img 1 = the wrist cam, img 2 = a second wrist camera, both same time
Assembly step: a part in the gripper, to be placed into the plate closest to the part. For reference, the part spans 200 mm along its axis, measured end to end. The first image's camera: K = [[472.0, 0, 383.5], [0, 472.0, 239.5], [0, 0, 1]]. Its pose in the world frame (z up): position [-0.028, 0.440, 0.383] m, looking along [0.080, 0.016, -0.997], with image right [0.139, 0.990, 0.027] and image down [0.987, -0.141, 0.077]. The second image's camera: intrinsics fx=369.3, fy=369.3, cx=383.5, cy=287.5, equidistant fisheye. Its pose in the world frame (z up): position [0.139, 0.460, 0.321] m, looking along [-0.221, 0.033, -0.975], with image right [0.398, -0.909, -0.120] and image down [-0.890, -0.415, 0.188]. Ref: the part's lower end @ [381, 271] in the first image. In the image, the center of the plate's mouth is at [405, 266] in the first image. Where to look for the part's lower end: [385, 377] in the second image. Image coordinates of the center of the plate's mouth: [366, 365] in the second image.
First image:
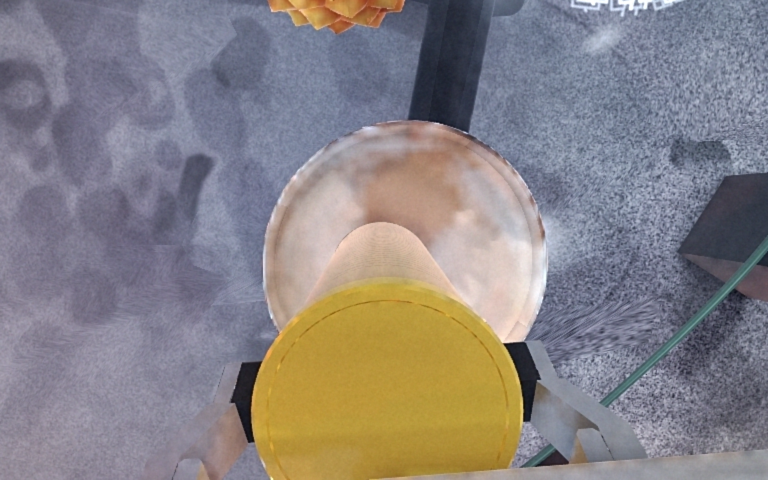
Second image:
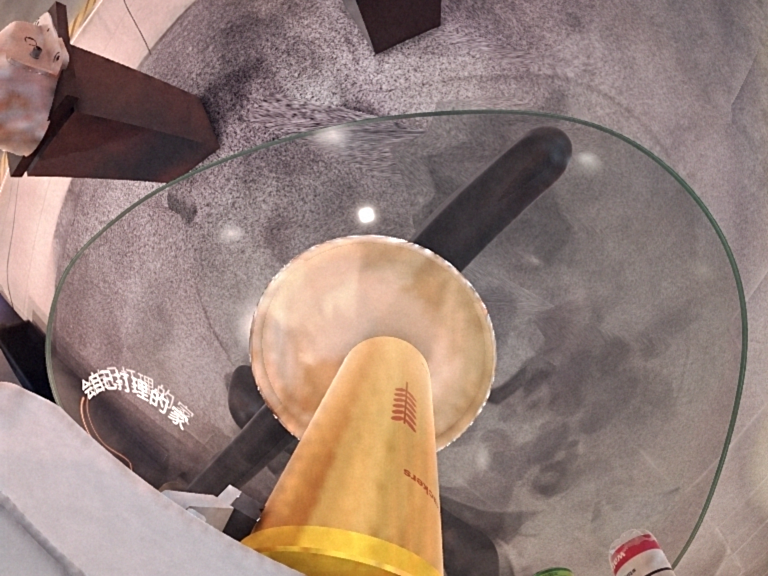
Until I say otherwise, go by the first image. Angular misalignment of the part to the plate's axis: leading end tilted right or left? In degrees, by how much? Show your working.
Leading end at [381, 271]
50 mm back along its center line: [382, 288]
If it were straight, that would be at [383, 283]
The difference has a component of 1.1 px left
At about 1.74 px/mm, that's 1.1 / 1.74 = 0.6 mm
Its rear end leans asin(0.6 / 50) = 1° that way, so its leading end points right
So: right, 1°
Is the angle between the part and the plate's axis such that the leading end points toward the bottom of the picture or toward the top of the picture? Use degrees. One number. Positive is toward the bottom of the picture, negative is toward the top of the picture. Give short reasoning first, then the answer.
Leading end at [381, 271]
50 mm back along its center line: [382, 288]
If it were straight, that would be at [383, 283]
The difference has a component of 4.1 px toward the bottom of the picture
At about 1.72 px/mm, that's 4.1 / 1.72 = 2.4 mm
Its rear end leans asin(2.4 / 50) = 3° that way, so its leading end points toward the top of the picture
So: -3
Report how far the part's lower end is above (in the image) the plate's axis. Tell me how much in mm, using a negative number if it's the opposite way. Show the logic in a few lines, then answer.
Leading end at [381, 271], plate at [405, 266]
Gap along the axis ≈ 6.3 mm
Pushed straight in, it lands at [381, 270]
Its miss has a component of 3.4 px toward the bottom of the picture
Scale that way ≈ 1.43 px/mm
Offset = 3.4 / 1.43 = 2.4 mm
So: -2.4
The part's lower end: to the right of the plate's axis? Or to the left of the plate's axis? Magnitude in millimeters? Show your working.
Leading end at [381, 271], plate at [405, 266]
Gap along the axis ≈ 6.3 mm
Pushed straight in, it lands at [381, 270]
Its miss has a component of 24.2 px left
Scale that way ≈ 1.44 px/mm
Offset = 24.2 / 1.44 = 16.8 mm
So: left, 16.8 mm
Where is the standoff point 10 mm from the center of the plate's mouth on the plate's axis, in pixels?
[406, 268]
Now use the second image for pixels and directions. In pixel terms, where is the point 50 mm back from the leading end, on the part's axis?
[379, 407]
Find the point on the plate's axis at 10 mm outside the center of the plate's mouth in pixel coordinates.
[364, 370]
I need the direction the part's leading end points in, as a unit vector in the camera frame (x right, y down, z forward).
[0.08, -0.15, 0.98]
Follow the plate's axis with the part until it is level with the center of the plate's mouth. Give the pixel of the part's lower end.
[386, 374]
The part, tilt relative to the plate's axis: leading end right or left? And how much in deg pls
left, 1°
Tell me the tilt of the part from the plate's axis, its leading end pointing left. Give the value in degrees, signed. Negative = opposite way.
1
